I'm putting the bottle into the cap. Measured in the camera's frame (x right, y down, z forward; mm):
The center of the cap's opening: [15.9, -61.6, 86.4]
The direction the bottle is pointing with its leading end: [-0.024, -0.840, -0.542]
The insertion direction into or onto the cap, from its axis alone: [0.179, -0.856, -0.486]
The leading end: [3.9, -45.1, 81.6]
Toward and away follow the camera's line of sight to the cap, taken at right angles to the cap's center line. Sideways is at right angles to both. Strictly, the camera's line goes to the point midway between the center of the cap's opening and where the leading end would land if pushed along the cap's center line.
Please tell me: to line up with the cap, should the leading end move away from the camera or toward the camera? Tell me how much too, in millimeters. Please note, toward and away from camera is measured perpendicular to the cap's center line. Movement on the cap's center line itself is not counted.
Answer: away, 13.1 mm

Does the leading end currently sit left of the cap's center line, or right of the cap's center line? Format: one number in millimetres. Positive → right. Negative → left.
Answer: -8.6

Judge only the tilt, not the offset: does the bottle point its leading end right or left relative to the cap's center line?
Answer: left

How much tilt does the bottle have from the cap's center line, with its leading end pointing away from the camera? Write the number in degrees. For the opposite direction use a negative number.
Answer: -4.3
